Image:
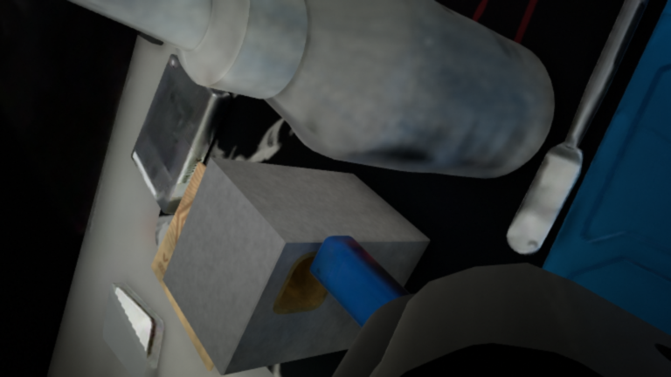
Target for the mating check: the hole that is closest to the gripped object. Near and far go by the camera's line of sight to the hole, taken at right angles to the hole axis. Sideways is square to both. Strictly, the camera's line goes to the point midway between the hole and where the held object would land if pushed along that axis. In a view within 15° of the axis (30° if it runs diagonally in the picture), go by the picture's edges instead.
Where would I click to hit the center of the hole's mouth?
(309, 282)

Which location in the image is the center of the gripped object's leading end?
(327, 251)

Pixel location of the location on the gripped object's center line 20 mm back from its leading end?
(371, 296)

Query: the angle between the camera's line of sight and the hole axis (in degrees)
57 deg

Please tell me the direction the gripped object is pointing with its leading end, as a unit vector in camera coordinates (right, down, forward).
[-0.58, -0.52, 0.63]

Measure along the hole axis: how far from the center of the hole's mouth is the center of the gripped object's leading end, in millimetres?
0.7 mm

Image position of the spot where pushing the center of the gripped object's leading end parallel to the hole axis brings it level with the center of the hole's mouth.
(325, 249)

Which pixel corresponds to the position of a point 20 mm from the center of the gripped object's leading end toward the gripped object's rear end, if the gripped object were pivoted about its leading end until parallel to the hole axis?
(371, 297)

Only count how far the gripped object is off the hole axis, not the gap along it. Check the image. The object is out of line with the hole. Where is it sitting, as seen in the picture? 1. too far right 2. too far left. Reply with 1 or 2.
1

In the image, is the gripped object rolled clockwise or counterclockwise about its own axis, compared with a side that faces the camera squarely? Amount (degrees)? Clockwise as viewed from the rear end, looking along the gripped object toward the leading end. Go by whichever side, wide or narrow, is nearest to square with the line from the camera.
Counterclockwise, 32 deg

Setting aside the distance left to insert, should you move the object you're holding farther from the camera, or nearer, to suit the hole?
Farther

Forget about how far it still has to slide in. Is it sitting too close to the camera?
Yes

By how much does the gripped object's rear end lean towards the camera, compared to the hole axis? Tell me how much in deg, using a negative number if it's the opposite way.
1

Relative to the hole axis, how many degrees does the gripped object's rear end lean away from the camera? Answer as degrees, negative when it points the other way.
-1

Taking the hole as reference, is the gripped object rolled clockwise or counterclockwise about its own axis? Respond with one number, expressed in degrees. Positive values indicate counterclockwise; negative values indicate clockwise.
0
